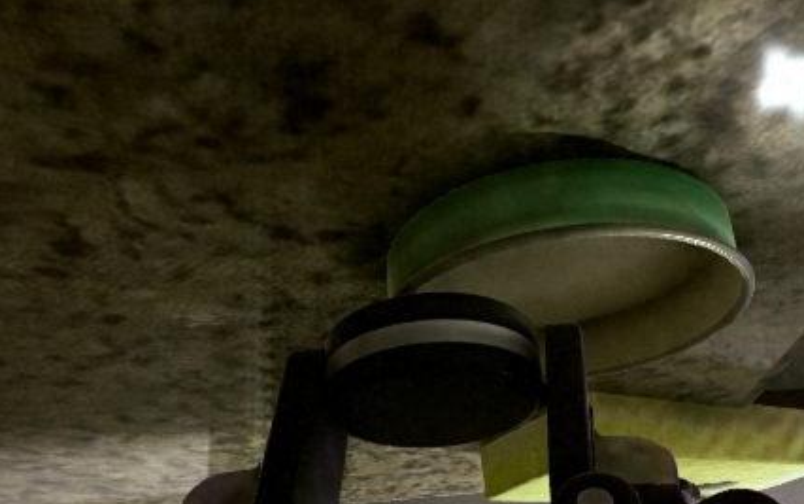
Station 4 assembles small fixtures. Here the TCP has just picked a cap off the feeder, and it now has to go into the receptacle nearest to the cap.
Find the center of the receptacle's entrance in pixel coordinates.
(565, 323)
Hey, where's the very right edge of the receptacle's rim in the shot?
(741, 304)
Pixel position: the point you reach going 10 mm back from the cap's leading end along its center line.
(434, 391)
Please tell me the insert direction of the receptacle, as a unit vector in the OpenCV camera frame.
[-0.09, -0.92, 0.37]
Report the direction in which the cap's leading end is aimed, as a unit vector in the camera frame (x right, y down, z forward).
[-0.08, -0.89, 0.45]
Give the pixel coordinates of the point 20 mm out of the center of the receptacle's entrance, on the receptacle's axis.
(579, 418)
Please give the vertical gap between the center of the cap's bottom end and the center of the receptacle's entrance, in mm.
4.6
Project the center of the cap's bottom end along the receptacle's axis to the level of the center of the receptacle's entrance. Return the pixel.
(429, 321)
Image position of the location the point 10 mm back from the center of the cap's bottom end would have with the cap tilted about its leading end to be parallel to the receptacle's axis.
(435, 393)
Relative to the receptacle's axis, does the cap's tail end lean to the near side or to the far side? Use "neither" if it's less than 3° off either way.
Near side
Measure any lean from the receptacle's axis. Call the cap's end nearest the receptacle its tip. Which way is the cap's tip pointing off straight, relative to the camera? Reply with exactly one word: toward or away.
away
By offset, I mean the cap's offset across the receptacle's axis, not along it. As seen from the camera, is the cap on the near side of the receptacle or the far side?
near
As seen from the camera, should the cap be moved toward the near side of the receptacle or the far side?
far
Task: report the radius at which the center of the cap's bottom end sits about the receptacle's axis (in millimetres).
27.8
